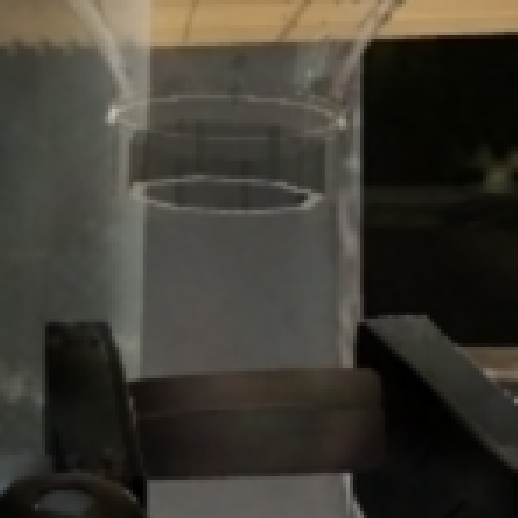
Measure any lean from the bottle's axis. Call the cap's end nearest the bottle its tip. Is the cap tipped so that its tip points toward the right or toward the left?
Its tip points toward the left.

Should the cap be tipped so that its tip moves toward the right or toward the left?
Its tip should move toward the right.

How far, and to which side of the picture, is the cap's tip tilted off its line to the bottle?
7° to the left

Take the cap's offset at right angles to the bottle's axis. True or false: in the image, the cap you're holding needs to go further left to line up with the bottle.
True
